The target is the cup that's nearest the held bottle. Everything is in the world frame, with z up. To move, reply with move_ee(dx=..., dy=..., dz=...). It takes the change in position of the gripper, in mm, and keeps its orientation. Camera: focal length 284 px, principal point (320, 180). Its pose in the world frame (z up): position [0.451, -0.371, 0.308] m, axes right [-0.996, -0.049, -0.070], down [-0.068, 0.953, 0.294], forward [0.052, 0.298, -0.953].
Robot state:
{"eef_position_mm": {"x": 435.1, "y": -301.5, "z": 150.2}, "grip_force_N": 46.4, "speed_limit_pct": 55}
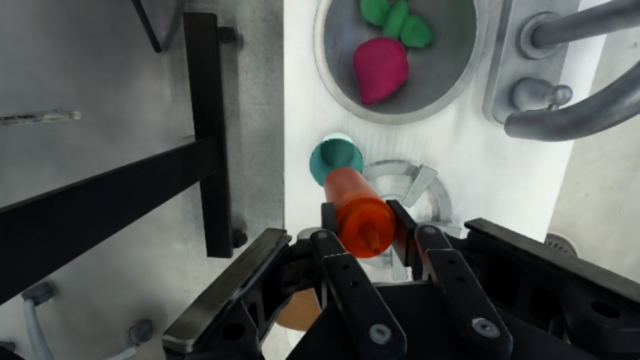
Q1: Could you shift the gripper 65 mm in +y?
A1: move_ee(dx=0.0, dy=65.0, dz=0.0)

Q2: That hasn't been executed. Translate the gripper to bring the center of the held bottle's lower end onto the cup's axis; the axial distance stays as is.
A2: move_ee(dx=7.7, dy=-12.9, dz=0.0)
